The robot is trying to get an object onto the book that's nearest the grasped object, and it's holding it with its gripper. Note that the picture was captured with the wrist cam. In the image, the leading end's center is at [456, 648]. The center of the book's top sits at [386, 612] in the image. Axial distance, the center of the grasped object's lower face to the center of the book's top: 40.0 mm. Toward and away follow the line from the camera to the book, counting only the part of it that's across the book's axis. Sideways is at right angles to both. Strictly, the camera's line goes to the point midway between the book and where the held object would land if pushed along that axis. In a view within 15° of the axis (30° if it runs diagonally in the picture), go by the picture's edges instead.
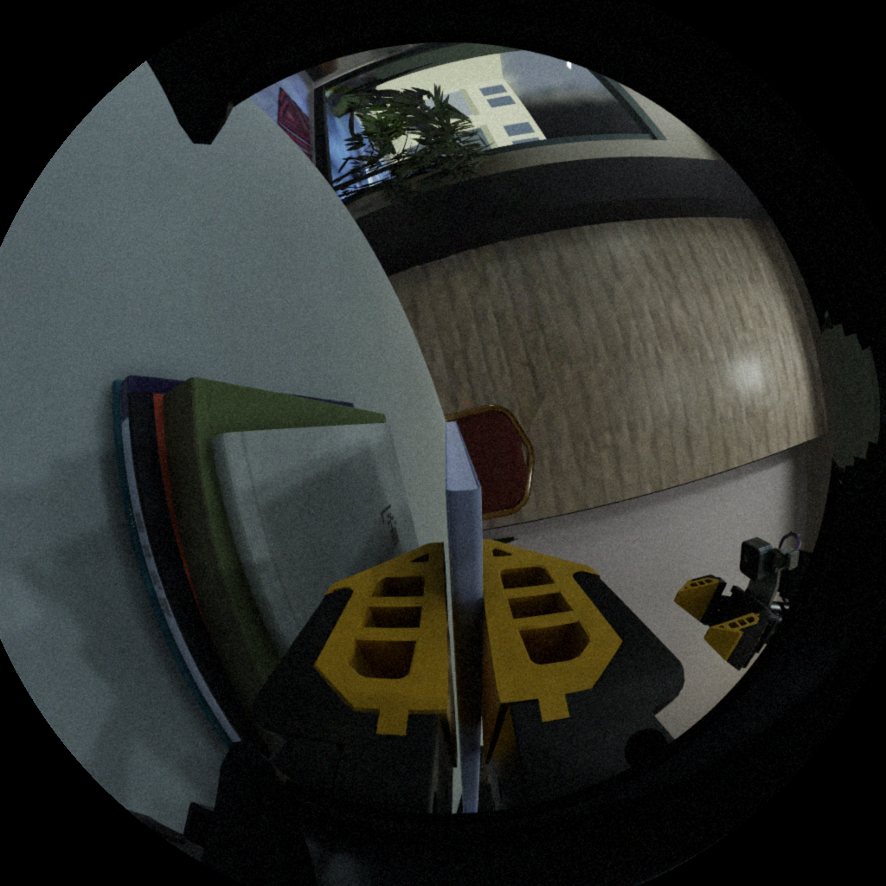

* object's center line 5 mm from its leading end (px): [466, 647]
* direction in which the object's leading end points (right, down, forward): [-1.00, 0.05, 0.02]
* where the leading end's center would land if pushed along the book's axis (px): [383, 648]
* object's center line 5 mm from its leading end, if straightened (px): [466, 647]

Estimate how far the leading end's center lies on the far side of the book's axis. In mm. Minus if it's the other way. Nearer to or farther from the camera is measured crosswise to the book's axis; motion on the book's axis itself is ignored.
-3.8

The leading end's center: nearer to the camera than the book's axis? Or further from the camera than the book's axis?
nearer

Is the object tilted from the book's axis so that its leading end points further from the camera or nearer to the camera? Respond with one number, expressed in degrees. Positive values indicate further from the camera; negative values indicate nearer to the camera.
-16

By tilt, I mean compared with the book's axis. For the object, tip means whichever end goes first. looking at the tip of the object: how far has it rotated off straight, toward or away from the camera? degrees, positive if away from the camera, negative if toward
-16°

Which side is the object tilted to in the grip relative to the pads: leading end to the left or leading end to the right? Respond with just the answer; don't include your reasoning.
left

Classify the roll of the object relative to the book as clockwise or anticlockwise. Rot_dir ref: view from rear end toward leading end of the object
anticlockwise

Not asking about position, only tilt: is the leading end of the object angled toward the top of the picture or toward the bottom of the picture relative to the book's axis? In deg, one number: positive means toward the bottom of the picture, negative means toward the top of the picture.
-1

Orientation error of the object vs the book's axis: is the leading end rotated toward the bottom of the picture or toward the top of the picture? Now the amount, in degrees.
up, 1°
